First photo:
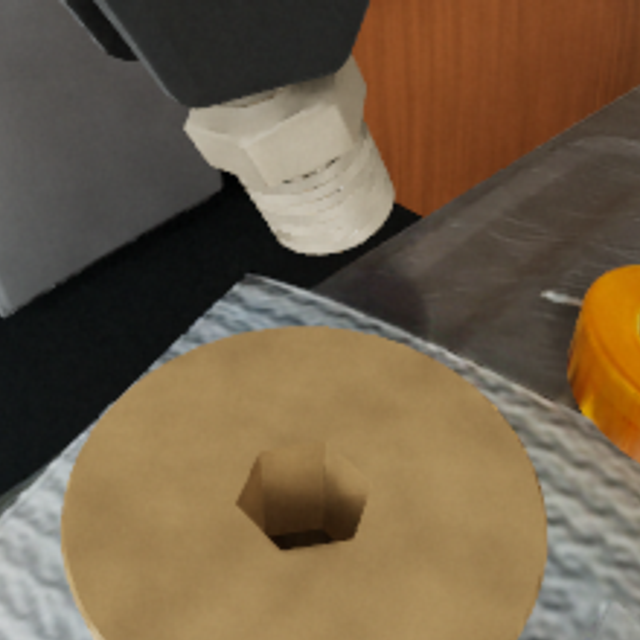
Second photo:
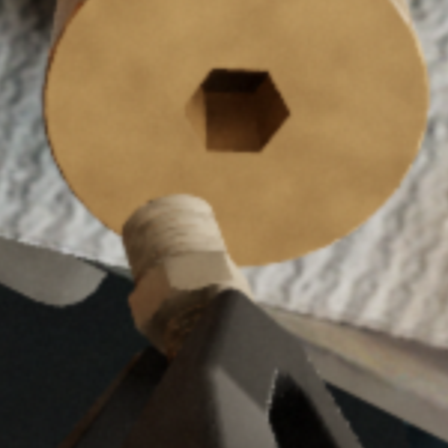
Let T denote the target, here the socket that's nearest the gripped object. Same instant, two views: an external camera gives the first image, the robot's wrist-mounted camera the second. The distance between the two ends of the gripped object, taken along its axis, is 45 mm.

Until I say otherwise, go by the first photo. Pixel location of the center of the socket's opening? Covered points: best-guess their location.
(305, 493)

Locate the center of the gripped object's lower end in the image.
(333, 208)

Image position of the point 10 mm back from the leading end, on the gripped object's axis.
(294, 137)

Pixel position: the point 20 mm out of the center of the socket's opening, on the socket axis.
(304, 379)

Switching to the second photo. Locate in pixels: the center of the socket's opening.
(236, 111)

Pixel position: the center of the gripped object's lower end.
(166, 223)

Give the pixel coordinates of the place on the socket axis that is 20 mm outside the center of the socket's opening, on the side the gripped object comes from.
(242, 177)

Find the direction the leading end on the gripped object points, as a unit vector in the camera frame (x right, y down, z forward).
[-0.28, -0.68, 0.68]

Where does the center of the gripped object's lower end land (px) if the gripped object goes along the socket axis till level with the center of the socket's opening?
(167, 105)

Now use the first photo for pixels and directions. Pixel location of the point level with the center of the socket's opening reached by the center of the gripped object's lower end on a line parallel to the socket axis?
(333, 428)

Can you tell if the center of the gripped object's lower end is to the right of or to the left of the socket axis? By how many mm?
4 mm right

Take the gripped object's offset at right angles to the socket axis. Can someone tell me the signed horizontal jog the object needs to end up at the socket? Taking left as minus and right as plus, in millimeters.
-4 mm

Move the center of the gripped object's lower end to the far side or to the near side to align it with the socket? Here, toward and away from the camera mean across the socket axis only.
Near side

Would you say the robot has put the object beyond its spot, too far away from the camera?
Yes

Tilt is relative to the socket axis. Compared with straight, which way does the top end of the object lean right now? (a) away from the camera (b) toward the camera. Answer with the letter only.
b

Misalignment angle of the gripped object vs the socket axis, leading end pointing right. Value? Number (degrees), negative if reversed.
+19
